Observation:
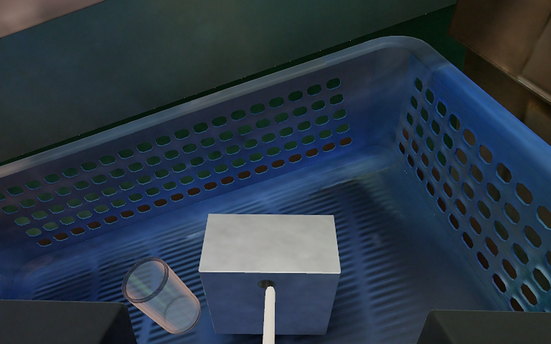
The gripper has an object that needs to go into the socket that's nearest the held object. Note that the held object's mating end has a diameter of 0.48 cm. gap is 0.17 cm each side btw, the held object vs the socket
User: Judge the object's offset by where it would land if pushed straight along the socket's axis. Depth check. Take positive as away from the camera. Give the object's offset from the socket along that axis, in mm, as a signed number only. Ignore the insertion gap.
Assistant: -5.3

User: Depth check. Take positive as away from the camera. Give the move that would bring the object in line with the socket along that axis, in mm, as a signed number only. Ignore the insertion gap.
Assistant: +5.3

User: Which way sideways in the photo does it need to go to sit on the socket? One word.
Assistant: left

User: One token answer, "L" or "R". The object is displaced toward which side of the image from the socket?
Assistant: R

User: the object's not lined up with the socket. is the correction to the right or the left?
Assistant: to the left

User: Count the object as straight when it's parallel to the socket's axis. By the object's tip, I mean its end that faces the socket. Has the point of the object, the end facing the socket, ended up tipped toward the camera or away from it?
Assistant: Away from it

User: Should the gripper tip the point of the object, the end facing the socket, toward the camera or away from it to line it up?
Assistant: Toward the camera
